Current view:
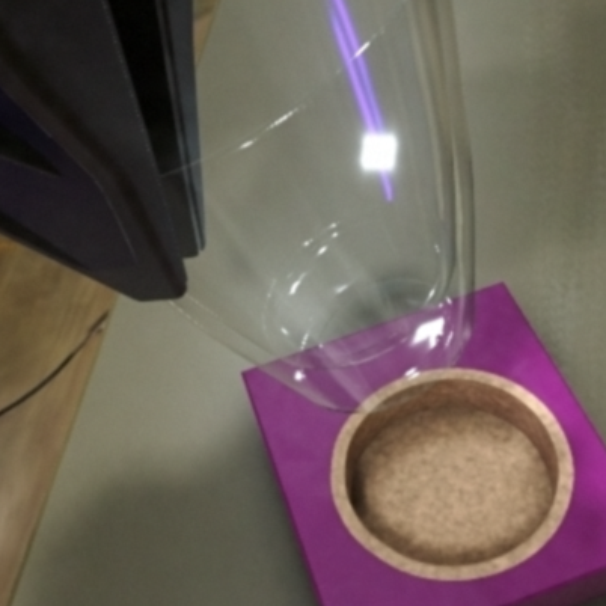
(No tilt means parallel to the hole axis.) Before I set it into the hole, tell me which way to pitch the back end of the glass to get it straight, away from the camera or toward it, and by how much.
Toward the camera by 4°
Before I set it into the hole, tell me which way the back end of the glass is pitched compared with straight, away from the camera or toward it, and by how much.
Away from the camera by 4°
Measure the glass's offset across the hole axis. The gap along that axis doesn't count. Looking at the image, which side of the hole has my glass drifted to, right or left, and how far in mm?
Left, 14.3 mm
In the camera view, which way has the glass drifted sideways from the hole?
To the left
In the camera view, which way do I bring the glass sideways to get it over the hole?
To the right
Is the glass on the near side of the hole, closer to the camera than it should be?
No
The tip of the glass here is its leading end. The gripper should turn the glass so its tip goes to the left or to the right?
So the tip goes to the left.
